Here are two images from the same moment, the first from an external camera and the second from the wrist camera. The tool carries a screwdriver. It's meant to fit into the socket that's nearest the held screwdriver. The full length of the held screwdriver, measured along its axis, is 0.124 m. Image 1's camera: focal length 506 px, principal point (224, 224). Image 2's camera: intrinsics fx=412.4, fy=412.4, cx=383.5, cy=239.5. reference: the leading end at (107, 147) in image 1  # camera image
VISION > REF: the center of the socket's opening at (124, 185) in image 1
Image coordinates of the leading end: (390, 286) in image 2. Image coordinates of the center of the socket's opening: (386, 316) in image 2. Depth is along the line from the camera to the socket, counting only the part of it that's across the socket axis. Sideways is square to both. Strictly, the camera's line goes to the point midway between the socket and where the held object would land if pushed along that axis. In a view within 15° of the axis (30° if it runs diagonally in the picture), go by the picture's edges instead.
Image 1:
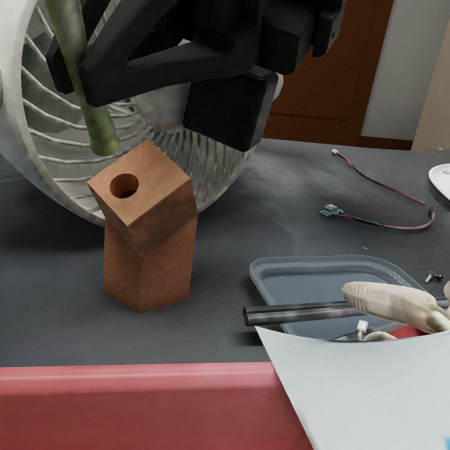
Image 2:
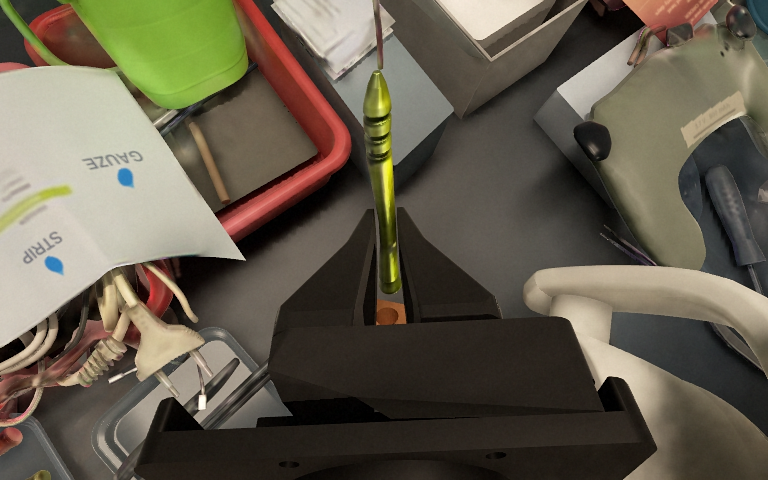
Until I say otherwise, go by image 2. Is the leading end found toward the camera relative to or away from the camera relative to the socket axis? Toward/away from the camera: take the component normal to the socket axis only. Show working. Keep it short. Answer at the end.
Image 2: leading end at (390, 286), socket at (386, 316)
Image 1: leading end at (107, 147), socket at (124, 185)
Let g be the gap along the axis, d the offset away from image 2's camera, and s the offset to the right in image 2
s ≈ 2.8 mm
In image 2 it looks 13.2 mm out along the axis: 0.67 g + 0.74 d - 0.01 s = 13.2
In image 1 it looks 15.0 mm out along the axis: 0.57 g - 0.52 d + 0.64 s = 15.0
Solving: g = 21.6 mm, d = -1.7 mm
=> toward
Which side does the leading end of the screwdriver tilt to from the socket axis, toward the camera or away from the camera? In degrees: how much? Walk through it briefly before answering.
If it were straight, the screwdriver would be seen about 46° from end-on
It's seen about 40° from end-on
Its tail end leans 46 - 40 = 6° toward the camera, so its leading end points away from the camera
=> away, 6°
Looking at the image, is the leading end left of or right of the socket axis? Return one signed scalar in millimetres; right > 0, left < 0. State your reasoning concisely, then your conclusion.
Leading end at (390, 286), socket at (386, 316)
Gap along the axis ≈ 21.7 mm
Pushed straight in, it lands at (392, 318)
Its miss has a component of 5.6 px right
Scale that way ≈ 2.01 px/mm
Offset = 5.6 / 2.01 = 2.8 mm
=> +2.8
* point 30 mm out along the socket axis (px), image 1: (105, 140)
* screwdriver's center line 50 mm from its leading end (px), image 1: (72, 29)
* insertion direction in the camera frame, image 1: [0.05, 0.46, 0.89]
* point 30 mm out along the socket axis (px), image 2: (382, 271)
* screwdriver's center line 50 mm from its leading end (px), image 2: (382, 201)
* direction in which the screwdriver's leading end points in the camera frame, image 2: [0.06, 0.73, 0.68]
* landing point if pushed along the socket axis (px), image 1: (120, 180)
